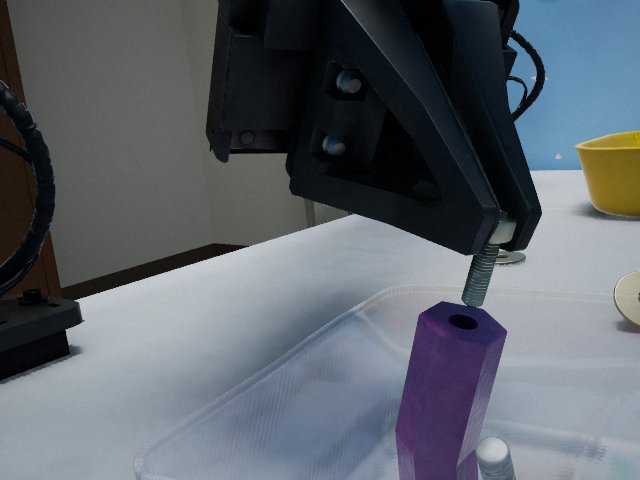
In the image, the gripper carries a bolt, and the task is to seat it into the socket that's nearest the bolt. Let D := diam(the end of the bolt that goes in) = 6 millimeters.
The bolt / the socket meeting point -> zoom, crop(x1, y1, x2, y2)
crop(360, 210, 540, 390)
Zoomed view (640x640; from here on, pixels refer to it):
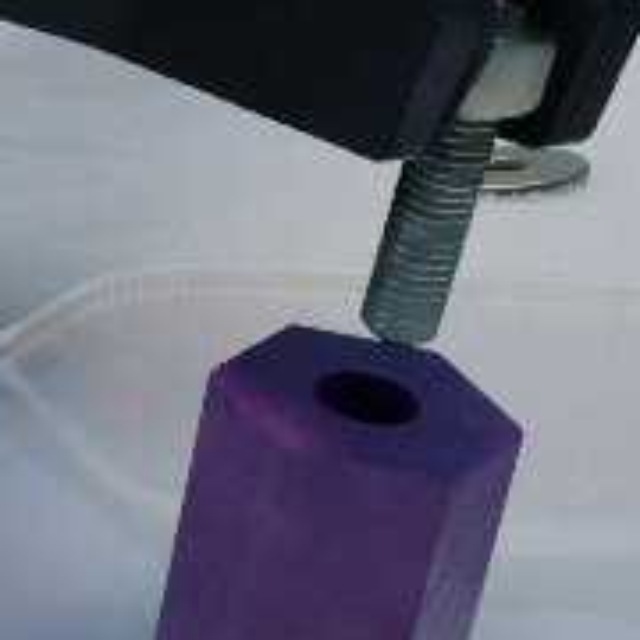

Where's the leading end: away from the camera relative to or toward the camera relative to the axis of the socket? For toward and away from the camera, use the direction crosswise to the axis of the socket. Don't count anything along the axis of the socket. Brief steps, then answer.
Leading end at (396, 329), socket at (366, 398)
Gap along the axis ≈ 7.1 mm
Pushed straight in, it lands at (377, 411)
Its miss has a component of 10.1 px toward the camera
Scale that way ≈ 5.98 px/mm
Offset = 10.1 / 5.98 = 1.7 mm
=> toward

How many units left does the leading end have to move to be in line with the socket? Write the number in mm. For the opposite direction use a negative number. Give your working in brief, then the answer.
Leading end at (396, 329), socket at (366, 398)
Gap along the axis ≈ 7.1 mm
Pushed straight in, it lands at (377, 411)
Its miss has a component of 13.1 px right
Scale that way ≈ 13.29 px/mm
Offset = 13.1 / 13.29 = 1.0 mm
=> 1.0

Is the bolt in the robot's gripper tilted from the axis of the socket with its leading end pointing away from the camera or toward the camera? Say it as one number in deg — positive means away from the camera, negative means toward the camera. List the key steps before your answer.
Leading end at (396, 329)
10 mm back along its center line: (429, 217)
If it were straight, that would be at (424, 211)
The difference has a component of 4.0 px toward the camera
At about 5.25 px/mm, that's 4.0 / 5.25 = 0.8 mm
Its back end leans asin(0.8 / 10) = 5° that way, so its leading end points away from the camera
=> 5
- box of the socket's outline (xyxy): [314, 371, 419, 425]
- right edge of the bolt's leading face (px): (435, 340)
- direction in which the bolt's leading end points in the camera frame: [-0.14, 0.88, 0.46]
